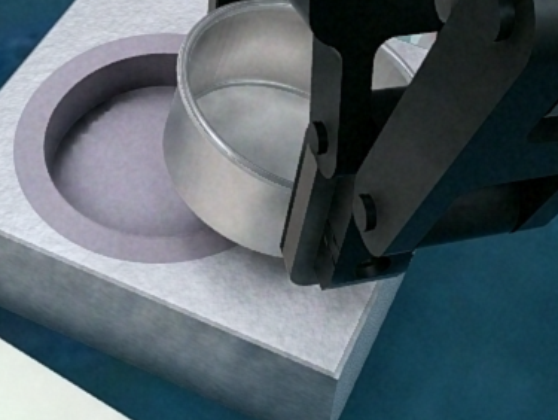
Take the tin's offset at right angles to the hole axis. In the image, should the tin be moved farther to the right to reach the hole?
No
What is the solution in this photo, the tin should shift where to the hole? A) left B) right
A
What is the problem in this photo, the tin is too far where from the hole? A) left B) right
B
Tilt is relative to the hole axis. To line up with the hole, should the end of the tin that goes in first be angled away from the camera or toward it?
away
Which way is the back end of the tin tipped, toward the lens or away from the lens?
Away from the lens
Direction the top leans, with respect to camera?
Away from the camera.
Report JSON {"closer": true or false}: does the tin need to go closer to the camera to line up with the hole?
{"closer": false}
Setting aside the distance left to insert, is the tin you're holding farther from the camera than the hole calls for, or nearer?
Nearer
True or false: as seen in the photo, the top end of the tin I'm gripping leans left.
False
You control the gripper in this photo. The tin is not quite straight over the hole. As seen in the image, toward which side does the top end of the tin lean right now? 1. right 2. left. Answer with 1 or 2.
1
